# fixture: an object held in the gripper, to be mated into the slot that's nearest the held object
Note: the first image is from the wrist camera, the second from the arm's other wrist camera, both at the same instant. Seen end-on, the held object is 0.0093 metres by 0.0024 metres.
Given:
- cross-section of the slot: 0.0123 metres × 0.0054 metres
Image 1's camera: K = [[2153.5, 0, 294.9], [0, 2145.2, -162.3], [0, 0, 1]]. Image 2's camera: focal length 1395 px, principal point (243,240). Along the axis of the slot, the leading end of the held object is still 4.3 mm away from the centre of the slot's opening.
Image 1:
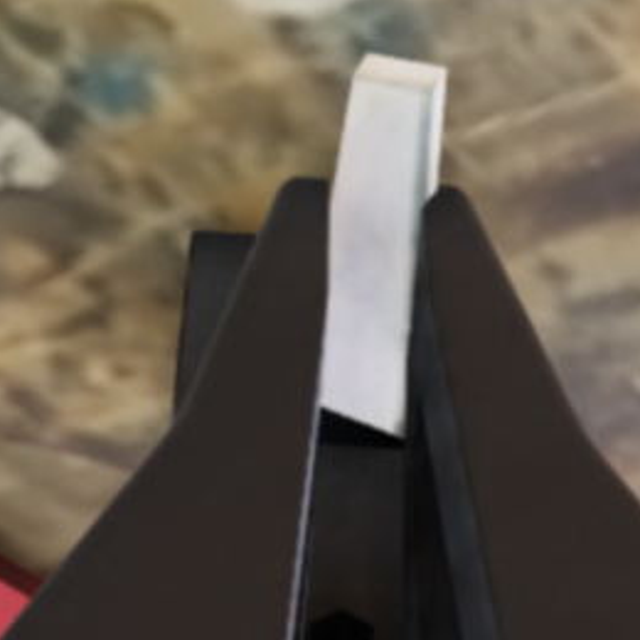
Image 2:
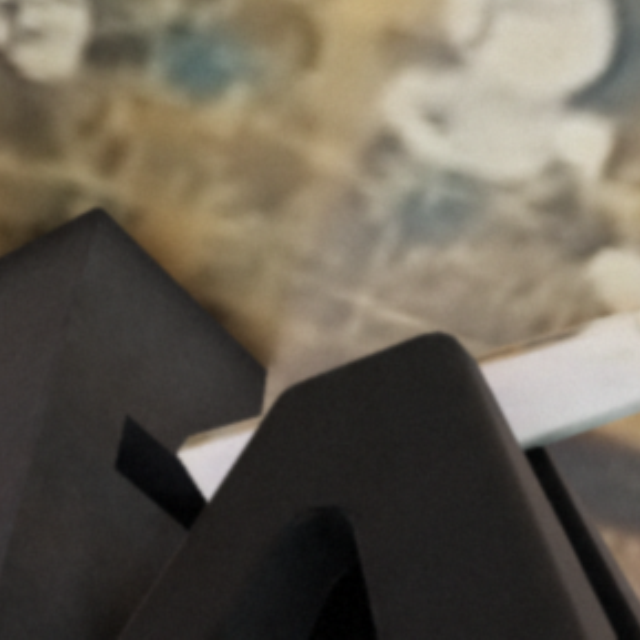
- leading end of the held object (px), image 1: (356,407)
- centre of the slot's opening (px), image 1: (347,418)
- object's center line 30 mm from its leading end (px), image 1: (389,143)
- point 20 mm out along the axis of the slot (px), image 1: (363,247)
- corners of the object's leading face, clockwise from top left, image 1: (309,374), (417,419), (405,442), (296,396)
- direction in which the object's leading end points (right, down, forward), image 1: [-0.06, 0.78, 0.62]
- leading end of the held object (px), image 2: (212,494)
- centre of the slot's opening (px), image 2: (170,483)
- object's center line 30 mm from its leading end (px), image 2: (567,380)
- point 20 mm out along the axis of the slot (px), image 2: (380,401)
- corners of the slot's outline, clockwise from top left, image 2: (126,413), (221,497), (212,551), (114,468)
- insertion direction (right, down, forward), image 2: [-0.79, 0.38, 0.48]
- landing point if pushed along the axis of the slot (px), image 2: (169,510)
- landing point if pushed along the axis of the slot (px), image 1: (353,442)
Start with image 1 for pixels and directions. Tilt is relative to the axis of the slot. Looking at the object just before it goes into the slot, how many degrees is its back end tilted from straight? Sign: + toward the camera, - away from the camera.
+2°
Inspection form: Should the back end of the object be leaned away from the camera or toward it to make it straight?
The back end should be leaned 2° away from the camera.
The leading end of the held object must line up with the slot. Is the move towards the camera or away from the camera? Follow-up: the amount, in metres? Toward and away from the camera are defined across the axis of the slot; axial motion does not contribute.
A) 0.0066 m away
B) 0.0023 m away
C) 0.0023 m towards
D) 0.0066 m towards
B
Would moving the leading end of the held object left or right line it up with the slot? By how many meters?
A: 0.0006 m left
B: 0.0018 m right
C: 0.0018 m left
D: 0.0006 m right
A
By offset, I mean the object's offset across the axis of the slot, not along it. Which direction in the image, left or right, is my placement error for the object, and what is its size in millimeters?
Right, 0.6 mm
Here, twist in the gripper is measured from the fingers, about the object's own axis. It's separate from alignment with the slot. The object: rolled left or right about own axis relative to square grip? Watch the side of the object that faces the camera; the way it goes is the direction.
left
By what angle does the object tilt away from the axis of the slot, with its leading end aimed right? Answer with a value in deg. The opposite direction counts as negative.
-1
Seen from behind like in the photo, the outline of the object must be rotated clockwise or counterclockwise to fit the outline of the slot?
counterclockwise
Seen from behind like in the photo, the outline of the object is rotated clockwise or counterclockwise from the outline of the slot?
clockwise
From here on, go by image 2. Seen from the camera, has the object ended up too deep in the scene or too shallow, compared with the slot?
Too shallow
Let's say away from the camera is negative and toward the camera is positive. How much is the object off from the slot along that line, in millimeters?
+1.3 mm
